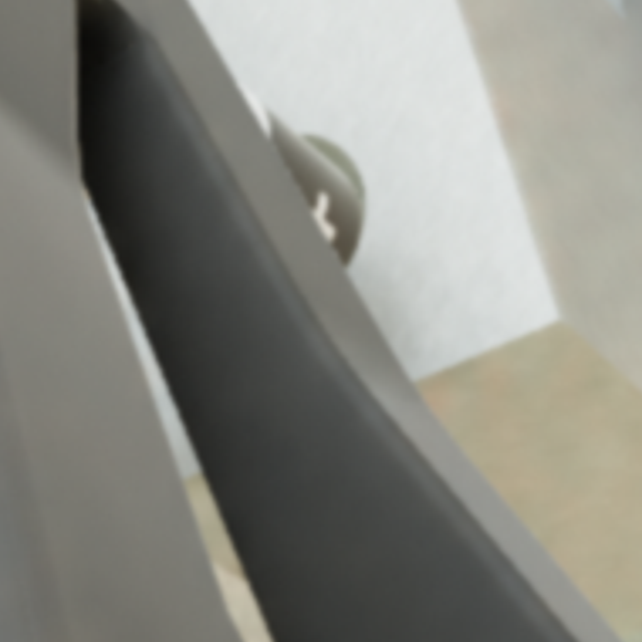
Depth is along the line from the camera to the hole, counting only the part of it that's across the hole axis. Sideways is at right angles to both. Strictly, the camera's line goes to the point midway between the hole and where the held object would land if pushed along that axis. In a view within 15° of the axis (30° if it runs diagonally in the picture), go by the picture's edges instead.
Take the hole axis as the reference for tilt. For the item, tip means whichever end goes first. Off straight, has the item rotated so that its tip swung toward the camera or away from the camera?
Toward the camera
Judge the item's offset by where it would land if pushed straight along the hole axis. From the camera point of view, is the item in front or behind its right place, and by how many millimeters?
In front, 8.8 mm
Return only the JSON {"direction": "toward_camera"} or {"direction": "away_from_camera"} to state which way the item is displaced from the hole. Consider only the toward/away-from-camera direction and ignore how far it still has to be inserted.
{"direction": "toward_camera"}
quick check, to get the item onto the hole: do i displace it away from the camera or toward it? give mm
away from the camera, 8.8 mm
